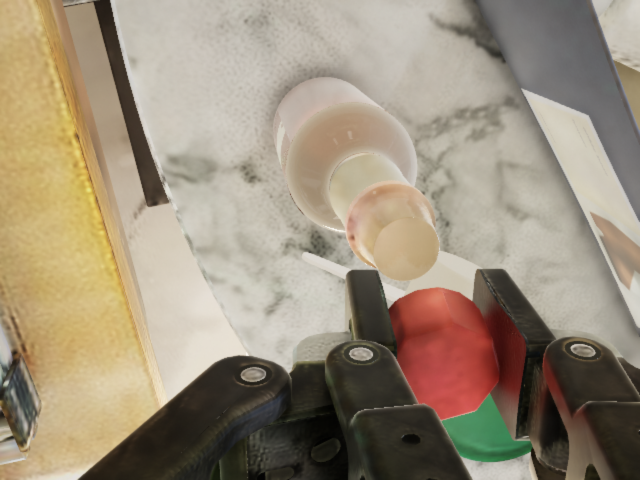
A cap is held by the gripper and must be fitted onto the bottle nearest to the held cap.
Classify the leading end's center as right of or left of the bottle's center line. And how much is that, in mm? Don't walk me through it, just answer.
Left, 2.7 mm

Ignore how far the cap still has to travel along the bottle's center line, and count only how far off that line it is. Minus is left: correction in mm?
2.7 mm

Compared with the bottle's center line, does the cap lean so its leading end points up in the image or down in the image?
Up

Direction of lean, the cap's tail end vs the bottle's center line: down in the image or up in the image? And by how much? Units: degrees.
Down, 7°

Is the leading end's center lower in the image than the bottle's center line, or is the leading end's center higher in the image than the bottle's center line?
Lower

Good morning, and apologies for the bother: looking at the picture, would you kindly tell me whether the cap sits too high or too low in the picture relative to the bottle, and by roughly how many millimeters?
Too low, by 7.2 mm

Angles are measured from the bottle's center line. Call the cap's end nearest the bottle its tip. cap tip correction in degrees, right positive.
-5

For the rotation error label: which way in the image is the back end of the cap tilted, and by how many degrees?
Left, 5°
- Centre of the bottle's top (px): [406, 249]
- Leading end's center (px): [430, 335]
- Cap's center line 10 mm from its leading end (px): [438, 362]
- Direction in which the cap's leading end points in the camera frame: [-0.04, -0.45, 0.89]
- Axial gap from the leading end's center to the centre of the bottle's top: 34.9 mm
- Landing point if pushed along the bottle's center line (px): [395, 275]
